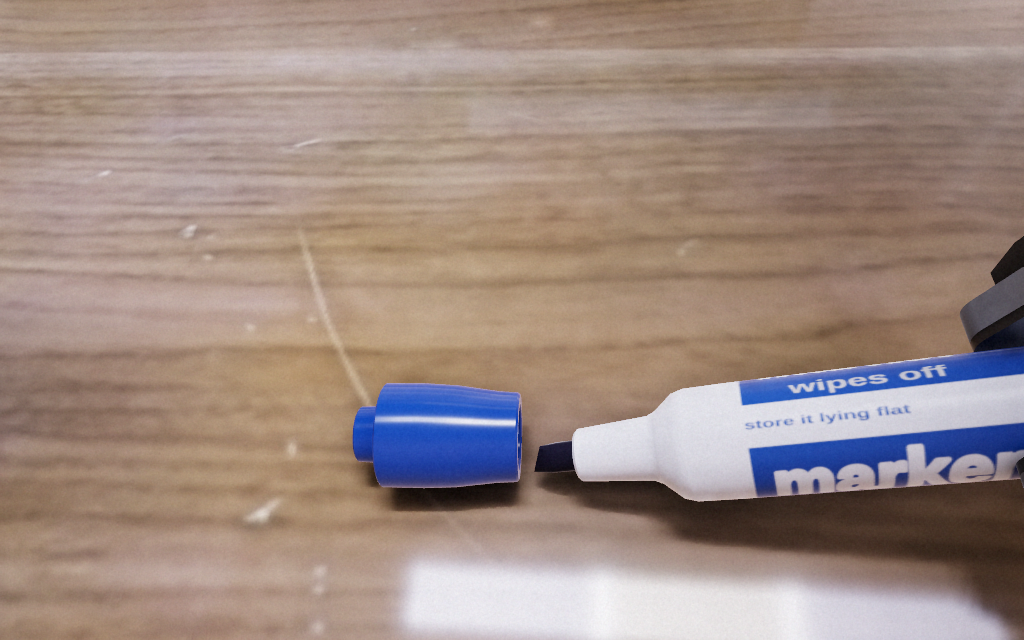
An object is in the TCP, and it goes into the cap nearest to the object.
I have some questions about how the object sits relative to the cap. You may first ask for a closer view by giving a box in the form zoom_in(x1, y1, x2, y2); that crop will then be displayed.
zoom_in(480, 300, 730, 550)
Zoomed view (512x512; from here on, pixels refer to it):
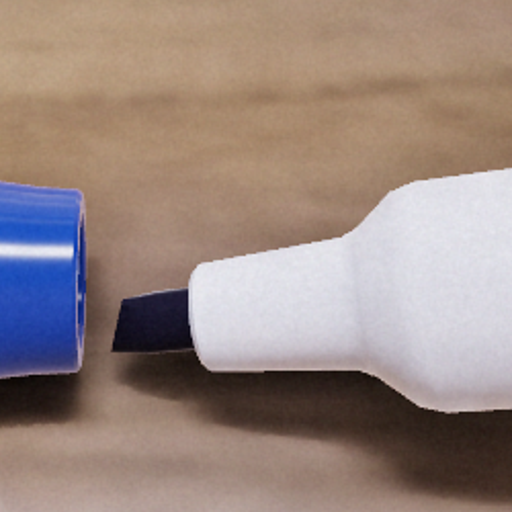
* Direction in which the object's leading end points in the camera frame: [-0.94, 0.16, 0.31]

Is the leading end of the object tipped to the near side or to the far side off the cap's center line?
Far side

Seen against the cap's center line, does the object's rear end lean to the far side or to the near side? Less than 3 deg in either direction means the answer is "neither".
Near side

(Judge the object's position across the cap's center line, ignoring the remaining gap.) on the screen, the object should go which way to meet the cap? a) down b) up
b

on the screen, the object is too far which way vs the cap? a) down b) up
a
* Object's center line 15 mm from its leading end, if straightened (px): [283, 340]

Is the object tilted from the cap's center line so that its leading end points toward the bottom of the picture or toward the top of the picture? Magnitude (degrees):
Down, 6 deg
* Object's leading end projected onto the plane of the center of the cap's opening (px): [81, 336]
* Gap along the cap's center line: 2 mm
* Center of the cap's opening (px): [81, 280]
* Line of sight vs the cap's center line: 87 deg

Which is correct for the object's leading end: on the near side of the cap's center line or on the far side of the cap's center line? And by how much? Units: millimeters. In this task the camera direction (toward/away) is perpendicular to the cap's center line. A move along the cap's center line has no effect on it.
Unclear from this view: probably between 5 mm to the near side and 7 mm to the far side. A closer look or another angle would help.
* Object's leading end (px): [106, 336]
